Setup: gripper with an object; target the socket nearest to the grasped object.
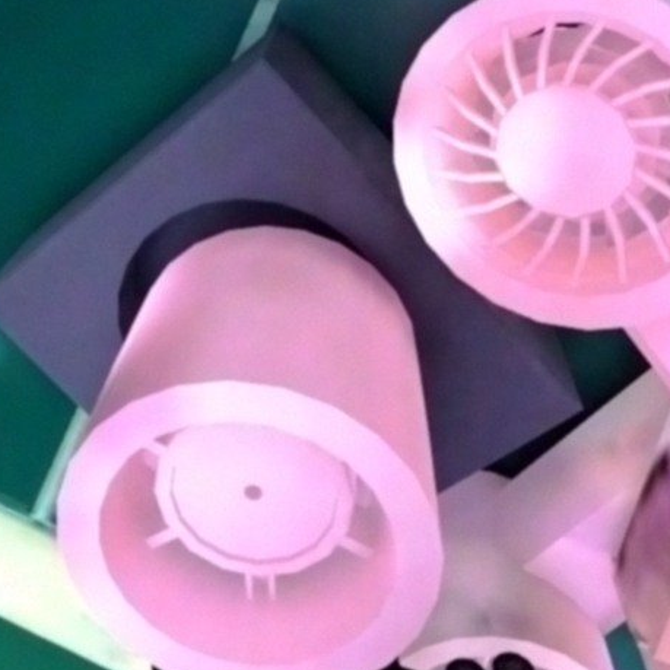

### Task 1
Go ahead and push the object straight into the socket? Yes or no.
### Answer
No. Shift the object 6 mm to the left and 1 mm away from the viewer. Then guide it straight in.
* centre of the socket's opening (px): (252, 326)
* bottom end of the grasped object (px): (274, 353)
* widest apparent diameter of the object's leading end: 281 px
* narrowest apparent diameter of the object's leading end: 240 px
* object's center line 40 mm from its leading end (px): (250, 507)
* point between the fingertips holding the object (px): (272, 630)
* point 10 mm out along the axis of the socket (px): (245, 355)
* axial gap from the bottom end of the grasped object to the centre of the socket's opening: 8 mm
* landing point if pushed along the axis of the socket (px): (279, 329)
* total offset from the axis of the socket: 6 mm
